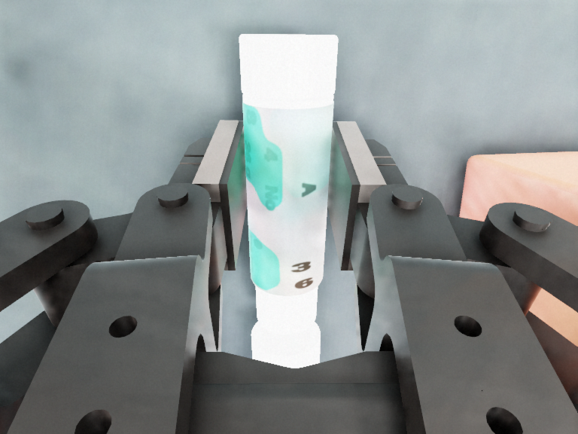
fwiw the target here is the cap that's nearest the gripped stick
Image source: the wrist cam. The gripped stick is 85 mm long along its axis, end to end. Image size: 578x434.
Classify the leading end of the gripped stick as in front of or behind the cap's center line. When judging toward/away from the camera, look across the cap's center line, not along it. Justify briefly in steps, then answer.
Leading end at (286, 313), cap at (285, 331)
Gap along the axis ≈ 5.8 mm
Pushed straight in, it lands at (286, 327)
Its miss has a component of 4.1 px away from the viewer
Scale that way ≈ 1.84 px/mm
Offset = 4.1 / 1.84 = 2.2 mm
=> behind
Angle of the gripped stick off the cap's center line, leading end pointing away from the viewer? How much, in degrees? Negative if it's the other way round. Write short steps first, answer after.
Leading end at (286, 313)
50 mm back along its center line: (287, 174)
If it were straight, that would be at (284, 168)
The difference has a component of 4.7 px toward the viewer
At about 0.77 px/mm, that's 4.7 / 0.77 = 6.1 mm
Its tail end leans asin(6.1 / 50) = 7° that way, so its leading end points away from the viewer
=> 7
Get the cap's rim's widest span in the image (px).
60 px
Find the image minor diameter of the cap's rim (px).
38 px
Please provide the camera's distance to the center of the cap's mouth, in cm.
13.0 cm
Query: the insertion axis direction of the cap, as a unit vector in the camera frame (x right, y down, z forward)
[0.01, 0.94, 0.34]
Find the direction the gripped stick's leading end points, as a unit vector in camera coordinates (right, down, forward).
[-0.01, 0.89, 0.45]
